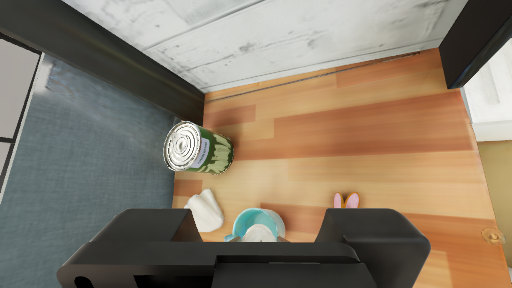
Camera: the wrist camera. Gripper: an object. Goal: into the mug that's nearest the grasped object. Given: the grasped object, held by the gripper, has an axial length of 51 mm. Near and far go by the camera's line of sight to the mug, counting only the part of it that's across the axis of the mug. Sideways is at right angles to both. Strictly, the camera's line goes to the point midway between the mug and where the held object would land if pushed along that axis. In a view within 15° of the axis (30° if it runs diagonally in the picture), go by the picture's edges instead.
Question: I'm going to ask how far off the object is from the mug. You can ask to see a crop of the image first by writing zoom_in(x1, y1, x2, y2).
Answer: zoom_in(200, 168, 320, 288)
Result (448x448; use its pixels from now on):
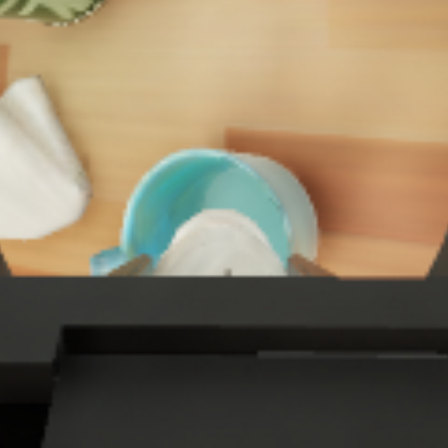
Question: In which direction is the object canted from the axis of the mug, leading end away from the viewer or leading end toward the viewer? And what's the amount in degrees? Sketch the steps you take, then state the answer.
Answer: Leading end at x=220, y=267
10 mm back along its center line: x=220, y=273
If it were straight, that would be at x=203, y=277
The difference has a component of 14.9 px toward the viewer
At about 3.43 px/mm, that's 14.9 / 3.43 = 4.3 mm
Its rear end leans asin(4.3 / 10) = 25° that way, so its leading end points away from the viewer
Answer: 25° away
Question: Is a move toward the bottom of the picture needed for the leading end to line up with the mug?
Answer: No
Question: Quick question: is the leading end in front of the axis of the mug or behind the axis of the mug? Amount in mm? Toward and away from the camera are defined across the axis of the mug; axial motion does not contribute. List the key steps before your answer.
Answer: Leading end at x=220, y=267, mug at x=202, y=252
Gap along the axis ≈ 14.8 mm
Pushed straight in, it lands at x=242, y=254
Its miss has a component of 35.5 px toward the viewer
Scale that way ≈ 3.03 px/mm
Offset = 35.5 / 3.03 = 11.7 mm
Answer: 11.7 mm in front
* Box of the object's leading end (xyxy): [166, 208, 274, 329]
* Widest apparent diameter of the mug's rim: 205 px
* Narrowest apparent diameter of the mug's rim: 161 px
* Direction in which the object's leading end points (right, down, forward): [0.02, 0.34, 0.94]
